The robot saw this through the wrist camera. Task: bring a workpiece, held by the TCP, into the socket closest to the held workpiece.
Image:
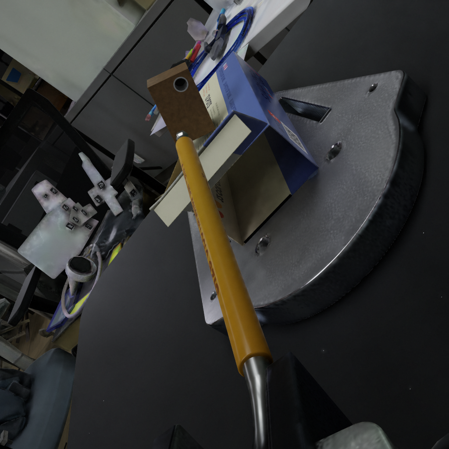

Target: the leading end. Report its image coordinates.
[181, 135]
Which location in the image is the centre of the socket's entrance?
[180, 84]
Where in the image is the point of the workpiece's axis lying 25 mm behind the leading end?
[188, 156]
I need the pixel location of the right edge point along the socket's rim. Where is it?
[187, 84]
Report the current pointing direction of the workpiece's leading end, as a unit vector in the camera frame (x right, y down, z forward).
[-0.18, -0.49, 0.85]
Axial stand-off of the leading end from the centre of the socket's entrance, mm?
Hard to tell when looking along the axis: roughly 117 to 155 mm. A look from the side would help.
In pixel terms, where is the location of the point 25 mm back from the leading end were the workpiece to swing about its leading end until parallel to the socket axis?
[185, 153]
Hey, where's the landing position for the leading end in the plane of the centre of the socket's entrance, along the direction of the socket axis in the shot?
[167, 75]
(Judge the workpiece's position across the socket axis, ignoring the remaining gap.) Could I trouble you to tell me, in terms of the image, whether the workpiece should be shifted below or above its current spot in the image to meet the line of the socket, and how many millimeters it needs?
Below, 6 mm
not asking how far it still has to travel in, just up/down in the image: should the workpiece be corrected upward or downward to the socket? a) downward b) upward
a
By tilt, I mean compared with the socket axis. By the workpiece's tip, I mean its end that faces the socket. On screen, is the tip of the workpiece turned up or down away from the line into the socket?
up
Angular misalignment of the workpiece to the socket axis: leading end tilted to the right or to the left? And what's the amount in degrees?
2.3° left
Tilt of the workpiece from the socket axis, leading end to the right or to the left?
left
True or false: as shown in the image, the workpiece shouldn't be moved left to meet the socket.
True
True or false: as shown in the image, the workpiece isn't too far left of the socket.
False
